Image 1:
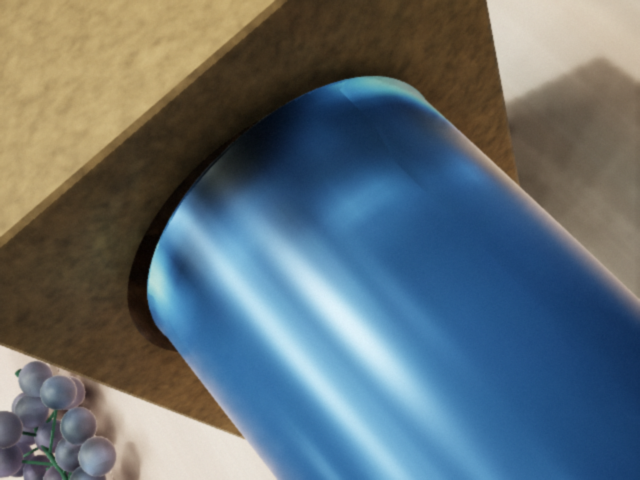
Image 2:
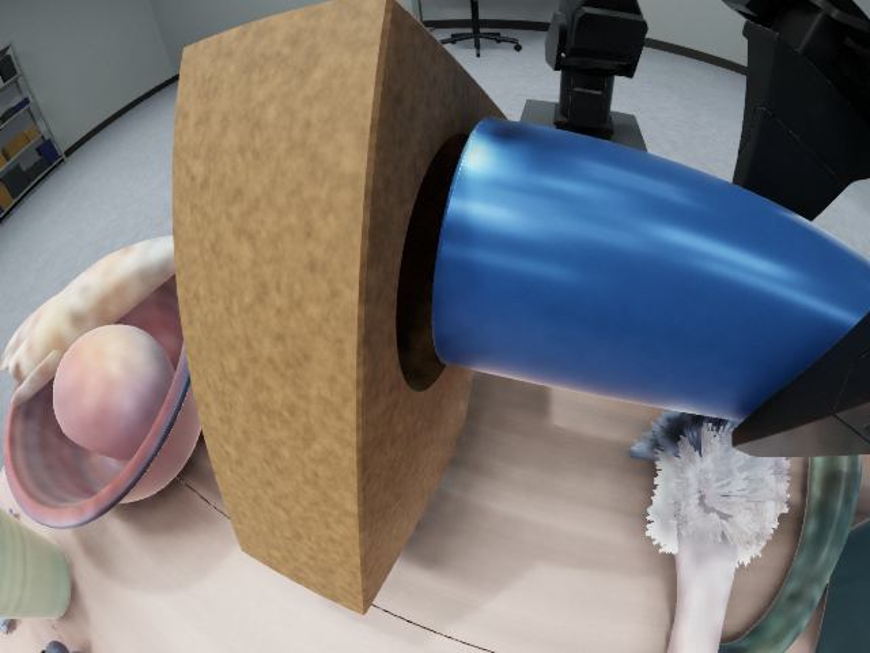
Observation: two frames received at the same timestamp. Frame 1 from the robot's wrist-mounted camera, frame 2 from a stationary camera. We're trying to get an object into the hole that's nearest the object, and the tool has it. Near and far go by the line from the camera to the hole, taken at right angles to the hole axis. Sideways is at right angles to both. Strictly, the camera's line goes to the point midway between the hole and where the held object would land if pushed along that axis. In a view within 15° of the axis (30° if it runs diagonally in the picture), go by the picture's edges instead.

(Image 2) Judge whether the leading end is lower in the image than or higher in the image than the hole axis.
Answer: higher
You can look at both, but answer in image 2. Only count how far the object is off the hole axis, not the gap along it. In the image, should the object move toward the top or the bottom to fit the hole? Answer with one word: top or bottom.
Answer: bottom
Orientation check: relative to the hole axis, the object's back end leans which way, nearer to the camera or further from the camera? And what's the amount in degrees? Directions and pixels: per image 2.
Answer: 1.0 degrees further
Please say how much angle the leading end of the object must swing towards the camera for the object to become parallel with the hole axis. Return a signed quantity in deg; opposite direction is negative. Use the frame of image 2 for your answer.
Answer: -1.0
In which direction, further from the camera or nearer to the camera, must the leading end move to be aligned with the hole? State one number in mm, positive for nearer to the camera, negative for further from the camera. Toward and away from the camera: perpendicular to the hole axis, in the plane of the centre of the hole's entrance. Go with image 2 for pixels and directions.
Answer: 2.8
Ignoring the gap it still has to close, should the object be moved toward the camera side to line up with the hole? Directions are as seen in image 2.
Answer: Yes
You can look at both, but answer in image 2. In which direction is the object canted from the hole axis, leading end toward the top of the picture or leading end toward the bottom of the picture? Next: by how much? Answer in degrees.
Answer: 1.2 degrees up
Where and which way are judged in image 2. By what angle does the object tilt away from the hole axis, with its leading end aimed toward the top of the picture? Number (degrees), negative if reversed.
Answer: 1.2
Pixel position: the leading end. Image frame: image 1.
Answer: [299, 221]
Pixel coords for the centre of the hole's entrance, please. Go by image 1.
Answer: [281, 235]
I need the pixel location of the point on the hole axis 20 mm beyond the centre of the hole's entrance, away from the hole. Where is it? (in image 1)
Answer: [347, 311]
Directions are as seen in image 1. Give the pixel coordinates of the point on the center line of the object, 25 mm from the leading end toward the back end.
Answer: [391, 322]
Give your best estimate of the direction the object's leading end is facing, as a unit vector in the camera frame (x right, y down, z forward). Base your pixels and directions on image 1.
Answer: [-0.60, -0.65, 0.47]
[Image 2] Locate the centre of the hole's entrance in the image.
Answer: [451, 264]
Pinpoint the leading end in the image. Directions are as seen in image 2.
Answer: [474, 241]
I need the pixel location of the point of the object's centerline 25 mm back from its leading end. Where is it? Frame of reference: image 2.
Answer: [577, 263]
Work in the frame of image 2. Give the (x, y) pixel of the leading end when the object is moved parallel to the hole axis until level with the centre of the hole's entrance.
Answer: [459, 239]
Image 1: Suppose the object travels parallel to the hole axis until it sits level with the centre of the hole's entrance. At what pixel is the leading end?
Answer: [287, 207]
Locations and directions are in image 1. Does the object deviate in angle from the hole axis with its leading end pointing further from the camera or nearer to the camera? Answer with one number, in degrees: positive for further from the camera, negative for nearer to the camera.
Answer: -1.4
